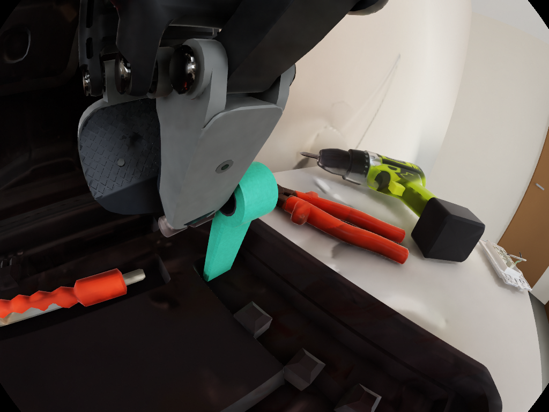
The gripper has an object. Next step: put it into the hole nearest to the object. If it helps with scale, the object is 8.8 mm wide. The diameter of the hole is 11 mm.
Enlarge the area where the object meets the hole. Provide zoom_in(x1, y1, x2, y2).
zoom_in(140, 130, 260, 250)
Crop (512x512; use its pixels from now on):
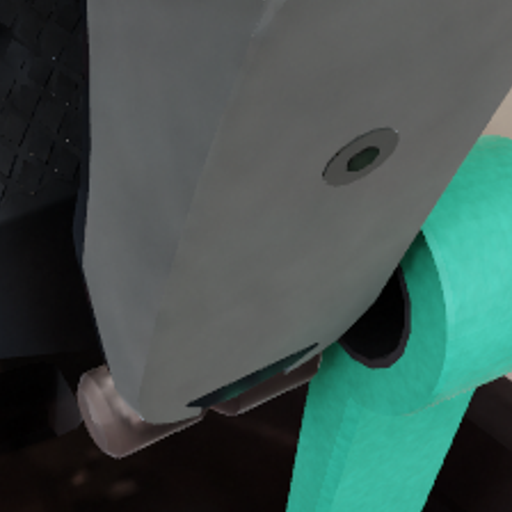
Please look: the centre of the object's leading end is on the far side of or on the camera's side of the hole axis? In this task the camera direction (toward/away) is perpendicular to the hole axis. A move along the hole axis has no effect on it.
Far side
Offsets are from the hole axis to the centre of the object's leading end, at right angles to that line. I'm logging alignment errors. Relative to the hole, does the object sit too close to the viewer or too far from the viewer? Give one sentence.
It sits too far from the viewer.
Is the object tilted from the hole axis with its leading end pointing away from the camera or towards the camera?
Towards
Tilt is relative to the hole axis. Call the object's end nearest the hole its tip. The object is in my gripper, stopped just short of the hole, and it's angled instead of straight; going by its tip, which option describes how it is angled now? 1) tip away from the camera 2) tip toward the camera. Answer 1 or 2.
2
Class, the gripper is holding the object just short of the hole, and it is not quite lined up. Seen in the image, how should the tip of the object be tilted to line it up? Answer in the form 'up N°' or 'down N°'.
down 5°
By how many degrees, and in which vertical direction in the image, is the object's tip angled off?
5° up
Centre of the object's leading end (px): [298, 328]
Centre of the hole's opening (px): [359, 293]
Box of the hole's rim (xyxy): [319, 225, 404, 359]
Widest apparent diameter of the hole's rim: 140 px
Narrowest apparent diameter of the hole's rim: 78 px
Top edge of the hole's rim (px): [339, 226]
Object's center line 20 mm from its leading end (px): [94, 419]
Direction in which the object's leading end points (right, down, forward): [0.66, -0.35, 0.67]
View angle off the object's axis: 63°
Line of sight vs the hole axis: 56°
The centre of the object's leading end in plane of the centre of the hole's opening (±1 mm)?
Yes
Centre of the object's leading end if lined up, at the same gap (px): [351, 296]
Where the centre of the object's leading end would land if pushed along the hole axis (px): [306, 325]
